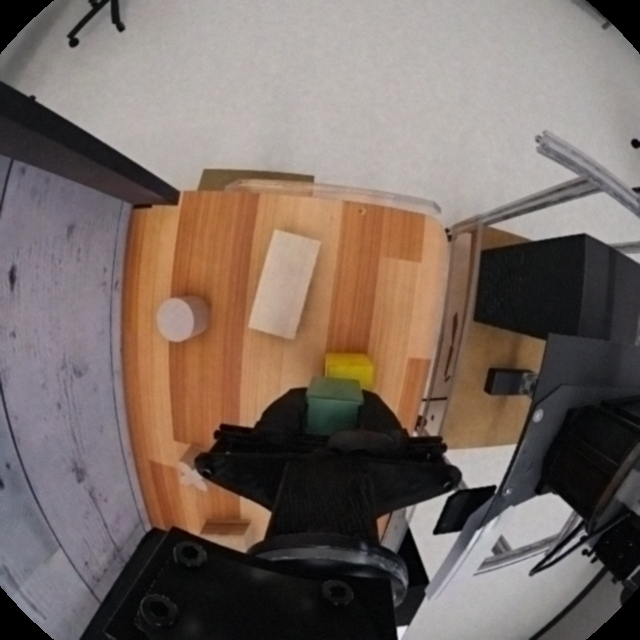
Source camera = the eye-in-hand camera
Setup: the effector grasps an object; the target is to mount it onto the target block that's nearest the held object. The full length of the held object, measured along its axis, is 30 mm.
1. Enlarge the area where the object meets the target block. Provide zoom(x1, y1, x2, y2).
zoom(260, 320, 420, 480)
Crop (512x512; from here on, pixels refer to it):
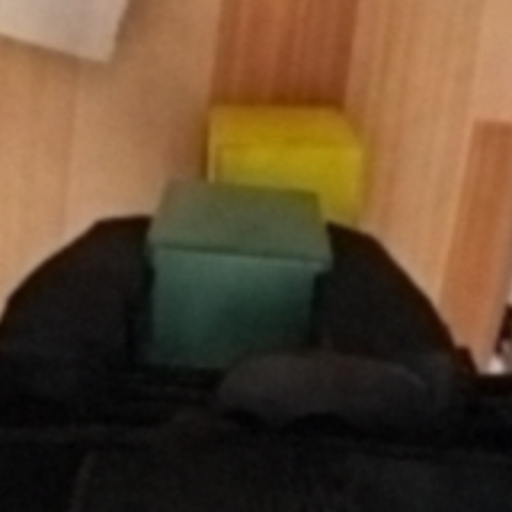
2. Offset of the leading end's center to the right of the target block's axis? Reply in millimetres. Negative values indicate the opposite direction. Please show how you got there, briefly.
Leading end at (234, 253), target block at (287, 214)
Gap along the axis ≈ 10.2 mm
Pushed straight on, it lands at (231, 233)
Its miss has a component of 58.8 px to the left
Scale that way ≈ 5.22 px/mm
Offset = 58.8 / 5.22 = 11.3 mm
Answer: -11.3
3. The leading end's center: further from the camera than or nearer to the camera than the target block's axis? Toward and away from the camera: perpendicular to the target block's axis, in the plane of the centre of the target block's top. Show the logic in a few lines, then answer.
Leading end at (234, 253), target block at (287, 214)
Gap along the axis ≈ 10.2 mm
Pushed straight on, it lands at (231, 233)
Its miss has a component of 5.7 px further from the camera
Scale that way ≈ 4.81 px/mm
Offset = 5.7 / 4.81 = 1.2 mm
Answer: further
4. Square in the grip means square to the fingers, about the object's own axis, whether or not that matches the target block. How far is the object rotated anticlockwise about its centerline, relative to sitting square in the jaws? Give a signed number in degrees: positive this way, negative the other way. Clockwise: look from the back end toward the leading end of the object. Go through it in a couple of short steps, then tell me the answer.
Across its leading end, its midline runs from (157, 245) to (311, 260)
Square in the fingers, that would run from (157, 248) to (311, 257)
So it's rolled about 3° clockwise
Answer: -3
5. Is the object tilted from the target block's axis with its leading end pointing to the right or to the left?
right
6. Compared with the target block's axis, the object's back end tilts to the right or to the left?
left
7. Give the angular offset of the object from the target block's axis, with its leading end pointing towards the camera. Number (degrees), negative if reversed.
0
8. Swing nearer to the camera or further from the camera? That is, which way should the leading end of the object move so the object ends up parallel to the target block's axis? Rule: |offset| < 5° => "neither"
neither
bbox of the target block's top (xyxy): [210, 142, 366, 280]
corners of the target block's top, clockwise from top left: (214, 142), (366, 143), (355, 280), (210, 280)
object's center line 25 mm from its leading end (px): (230, 317)
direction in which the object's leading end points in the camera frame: [0.07, -0.14, 0.99]
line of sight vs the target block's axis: 21°
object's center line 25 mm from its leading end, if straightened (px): (243, 314)
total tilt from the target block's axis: 5°
